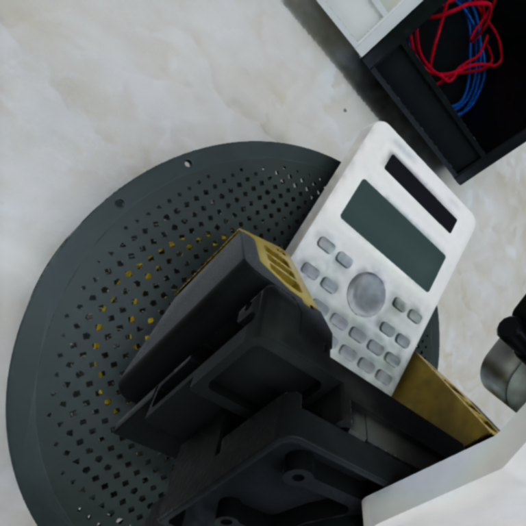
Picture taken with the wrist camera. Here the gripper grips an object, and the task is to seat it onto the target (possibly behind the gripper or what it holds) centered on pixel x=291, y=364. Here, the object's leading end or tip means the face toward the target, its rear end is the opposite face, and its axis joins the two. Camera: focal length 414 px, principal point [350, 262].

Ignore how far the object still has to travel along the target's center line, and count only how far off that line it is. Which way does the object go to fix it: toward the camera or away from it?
Toward the camera, 11.0 mm.

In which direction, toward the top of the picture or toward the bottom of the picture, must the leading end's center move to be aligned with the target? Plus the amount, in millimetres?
Down, 30.3 mm

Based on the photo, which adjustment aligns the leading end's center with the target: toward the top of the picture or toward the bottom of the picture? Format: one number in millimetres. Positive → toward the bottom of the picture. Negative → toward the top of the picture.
30.3

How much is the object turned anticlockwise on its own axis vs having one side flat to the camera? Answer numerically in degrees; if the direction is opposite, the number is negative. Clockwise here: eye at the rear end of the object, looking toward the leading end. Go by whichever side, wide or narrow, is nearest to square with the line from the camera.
-25

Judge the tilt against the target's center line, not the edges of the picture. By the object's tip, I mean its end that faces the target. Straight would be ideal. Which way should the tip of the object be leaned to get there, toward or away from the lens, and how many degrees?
Toward the lens, 5°

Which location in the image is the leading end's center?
[343, 308]

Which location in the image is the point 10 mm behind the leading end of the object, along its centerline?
[355, 309]

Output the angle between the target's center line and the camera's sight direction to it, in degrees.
31°

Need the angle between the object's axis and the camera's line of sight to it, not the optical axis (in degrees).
31°

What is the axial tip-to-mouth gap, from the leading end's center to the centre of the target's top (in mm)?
12.5 mm

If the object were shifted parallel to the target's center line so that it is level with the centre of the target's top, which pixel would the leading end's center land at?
[328, 306]

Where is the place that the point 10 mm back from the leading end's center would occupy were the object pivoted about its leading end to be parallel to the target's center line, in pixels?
[356, 310]
